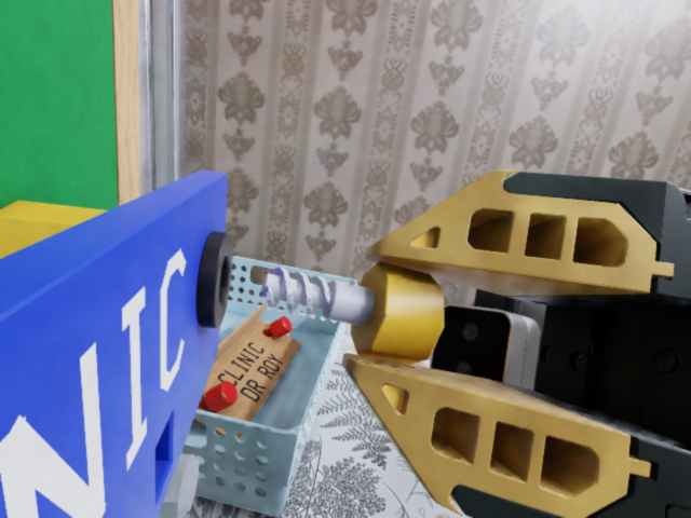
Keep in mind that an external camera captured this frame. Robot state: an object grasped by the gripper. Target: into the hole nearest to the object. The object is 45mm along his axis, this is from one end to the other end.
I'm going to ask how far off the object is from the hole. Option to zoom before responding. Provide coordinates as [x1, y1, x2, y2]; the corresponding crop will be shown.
[130, 170, 410, 450]
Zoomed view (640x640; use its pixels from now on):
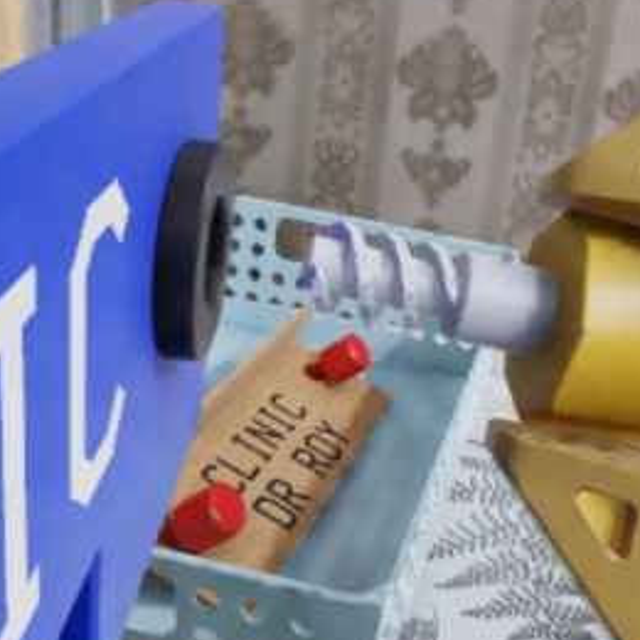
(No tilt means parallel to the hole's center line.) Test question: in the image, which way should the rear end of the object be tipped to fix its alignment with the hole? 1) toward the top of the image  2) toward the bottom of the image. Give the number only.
1
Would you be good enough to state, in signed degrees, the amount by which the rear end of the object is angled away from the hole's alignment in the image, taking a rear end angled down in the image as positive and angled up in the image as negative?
+7.1°
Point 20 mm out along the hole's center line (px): (398, 267)
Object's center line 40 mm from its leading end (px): (630, 333)
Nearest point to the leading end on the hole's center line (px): (306, 259)
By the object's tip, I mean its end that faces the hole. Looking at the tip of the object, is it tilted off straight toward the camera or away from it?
Toward
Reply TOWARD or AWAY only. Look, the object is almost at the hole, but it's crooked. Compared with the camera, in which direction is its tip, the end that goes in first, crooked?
TOWARD
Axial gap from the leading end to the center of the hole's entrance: 9.7 mm
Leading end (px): (305, 261)
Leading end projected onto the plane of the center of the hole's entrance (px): (215, 252)
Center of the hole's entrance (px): (216, 250)
